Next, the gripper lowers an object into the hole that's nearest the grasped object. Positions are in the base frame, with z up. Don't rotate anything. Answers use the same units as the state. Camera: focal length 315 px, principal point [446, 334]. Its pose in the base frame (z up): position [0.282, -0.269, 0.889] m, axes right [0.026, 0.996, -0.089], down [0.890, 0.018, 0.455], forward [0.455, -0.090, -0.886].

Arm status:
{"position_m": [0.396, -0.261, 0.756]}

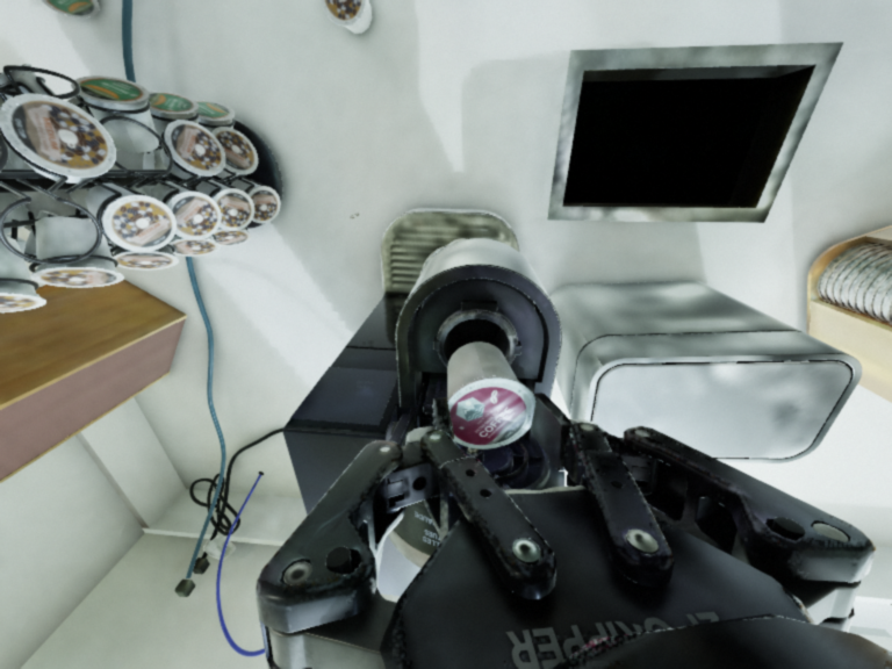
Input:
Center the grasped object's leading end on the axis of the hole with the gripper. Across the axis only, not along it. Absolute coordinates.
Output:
[0.396, -0.261, 0.756]

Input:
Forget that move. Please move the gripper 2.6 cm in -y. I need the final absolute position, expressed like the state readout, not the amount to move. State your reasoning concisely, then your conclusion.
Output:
Now at [0.396, -0.261, 0.756]
Move by [0.000, -0.026, 0.000]
x: 0.396 + 0.000 = 0.396
y: -0.261 - 0.026 = -0.287
z: 0.756 + 0.000 = 0.756
Answer: [0.396, -0.287, 0.756]
